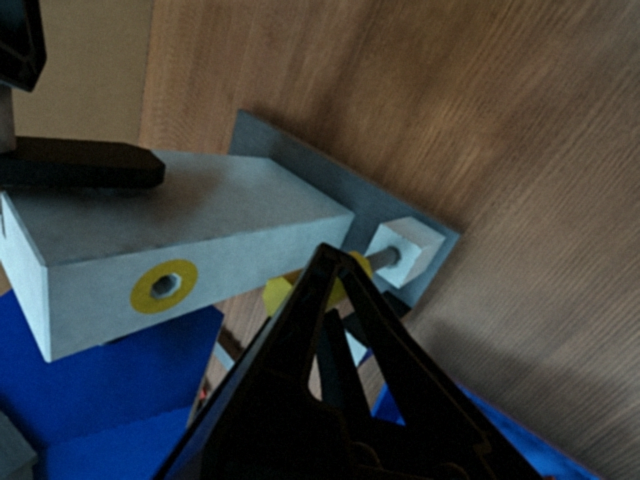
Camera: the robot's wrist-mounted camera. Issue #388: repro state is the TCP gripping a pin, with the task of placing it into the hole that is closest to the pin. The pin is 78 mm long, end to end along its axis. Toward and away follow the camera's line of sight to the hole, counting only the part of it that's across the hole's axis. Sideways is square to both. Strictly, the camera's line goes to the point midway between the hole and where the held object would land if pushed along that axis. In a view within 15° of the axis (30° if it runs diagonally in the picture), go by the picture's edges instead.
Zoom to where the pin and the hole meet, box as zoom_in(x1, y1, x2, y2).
zoom_in(330, 210, 430, 310)
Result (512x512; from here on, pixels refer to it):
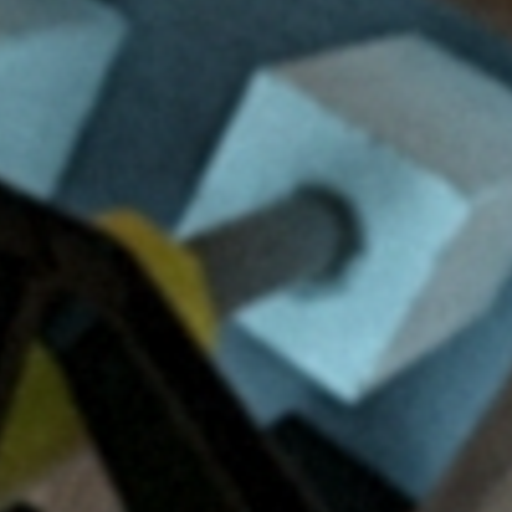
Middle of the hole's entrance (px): (305, 235)
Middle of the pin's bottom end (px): (317, 227)
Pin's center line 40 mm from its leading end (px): (97, 325)
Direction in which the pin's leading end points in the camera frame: [0.61, -0.15, 0.78]
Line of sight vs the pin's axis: 27 degrees
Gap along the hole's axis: 0 mm
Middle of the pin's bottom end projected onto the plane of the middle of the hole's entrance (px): (318, 227)
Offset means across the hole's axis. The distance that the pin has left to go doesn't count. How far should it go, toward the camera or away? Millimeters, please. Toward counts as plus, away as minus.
-2 mm
